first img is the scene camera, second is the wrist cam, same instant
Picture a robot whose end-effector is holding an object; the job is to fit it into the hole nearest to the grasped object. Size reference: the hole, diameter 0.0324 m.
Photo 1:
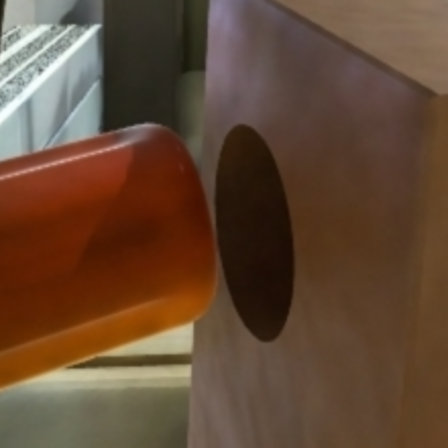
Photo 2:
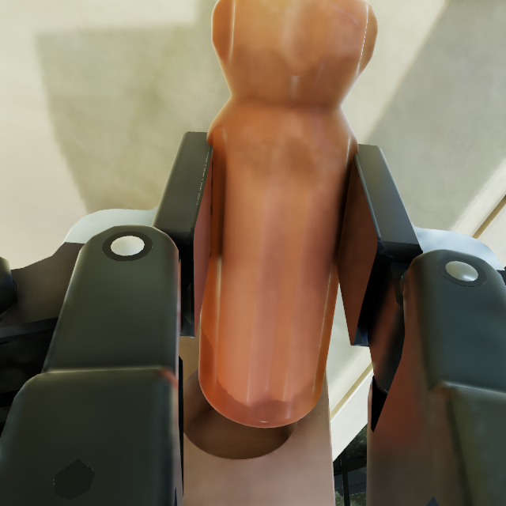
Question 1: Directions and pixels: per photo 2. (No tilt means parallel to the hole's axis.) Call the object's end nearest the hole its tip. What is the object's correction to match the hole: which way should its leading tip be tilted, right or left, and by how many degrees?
Right, 1.8 degrees

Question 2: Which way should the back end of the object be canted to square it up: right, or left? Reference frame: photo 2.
It should be canted left.

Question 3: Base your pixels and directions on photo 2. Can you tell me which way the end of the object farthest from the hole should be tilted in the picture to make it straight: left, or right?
Left

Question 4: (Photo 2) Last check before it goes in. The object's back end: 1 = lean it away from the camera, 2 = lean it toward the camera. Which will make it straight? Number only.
2

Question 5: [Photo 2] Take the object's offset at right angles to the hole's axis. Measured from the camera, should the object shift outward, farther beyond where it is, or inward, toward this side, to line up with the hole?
Outward

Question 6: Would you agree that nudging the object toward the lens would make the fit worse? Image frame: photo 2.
Yes

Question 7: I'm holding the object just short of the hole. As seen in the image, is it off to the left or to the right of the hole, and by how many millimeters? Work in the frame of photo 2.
To the right, 5 mm

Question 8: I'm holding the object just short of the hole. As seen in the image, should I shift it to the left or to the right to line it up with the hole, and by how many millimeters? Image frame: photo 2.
To the left, 5 mm
